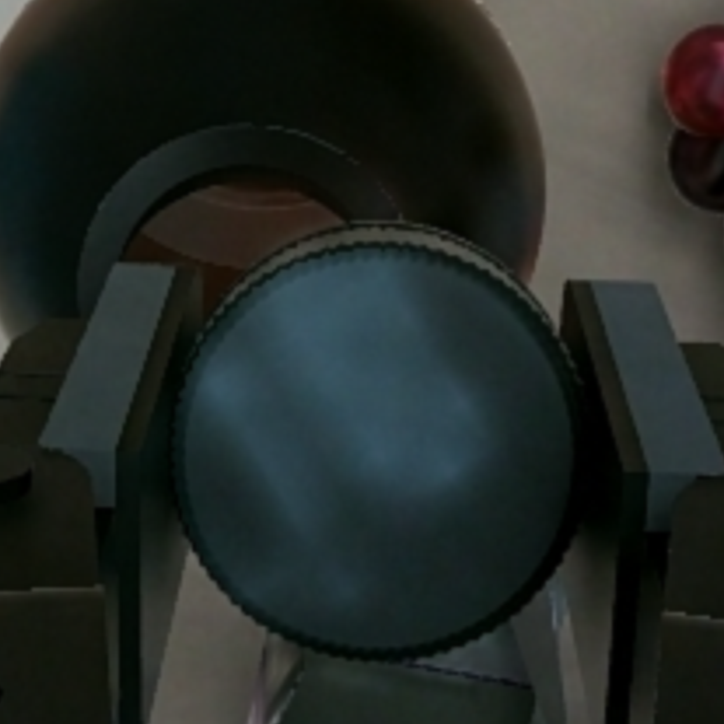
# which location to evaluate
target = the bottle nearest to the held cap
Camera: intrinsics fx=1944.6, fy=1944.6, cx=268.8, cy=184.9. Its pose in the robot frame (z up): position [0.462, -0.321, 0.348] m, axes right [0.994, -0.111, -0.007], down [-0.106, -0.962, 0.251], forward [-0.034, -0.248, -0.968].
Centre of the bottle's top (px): (247,293)
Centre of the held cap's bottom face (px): (378,416)
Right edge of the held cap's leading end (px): (576,410)
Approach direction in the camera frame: [0.01, -0.25, 0.97]
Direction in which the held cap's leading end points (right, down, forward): [0.06, -0.04, 1.00]
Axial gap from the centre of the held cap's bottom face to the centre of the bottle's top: 30.9 mm
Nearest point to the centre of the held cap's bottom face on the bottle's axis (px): (241,412)
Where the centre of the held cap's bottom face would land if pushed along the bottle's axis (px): (362,295)
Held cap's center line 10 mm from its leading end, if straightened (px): (385,465)

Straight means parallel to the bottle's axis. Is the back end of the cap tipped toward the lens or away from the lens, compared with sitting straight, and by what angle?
Toward the lens, 12.3°

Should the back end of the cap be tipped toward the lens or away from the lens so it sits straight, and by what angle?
Away from the lens, 12.3°

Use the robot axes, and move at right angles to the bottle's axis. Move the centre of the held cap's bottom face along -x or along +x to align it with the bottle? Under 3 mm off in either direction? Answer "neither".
-x

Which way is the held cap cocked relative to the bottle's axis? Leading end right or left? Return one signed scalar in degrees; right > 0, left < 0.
+2.4

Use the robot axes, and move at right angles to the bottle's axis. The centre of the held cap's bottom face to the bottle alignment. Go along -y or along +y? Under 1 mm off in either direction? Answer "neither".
+y

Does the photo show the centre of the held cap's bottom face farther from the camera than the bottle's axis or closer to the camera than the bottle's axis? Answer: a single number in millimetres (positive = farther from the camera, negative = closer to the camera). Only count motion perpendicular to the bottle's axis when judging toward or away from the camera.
+0.7

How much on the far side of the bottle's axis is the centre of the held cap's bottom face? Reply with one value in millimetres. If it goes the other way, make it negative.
+0.7

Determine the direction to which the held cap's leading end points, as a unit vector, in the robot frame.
[0.03, -0.21, -0.98]

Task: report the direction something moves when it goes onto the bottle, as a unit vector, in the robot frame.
[0.00, 0.00, -1.00]
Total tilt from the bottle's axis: 12.5 degrees
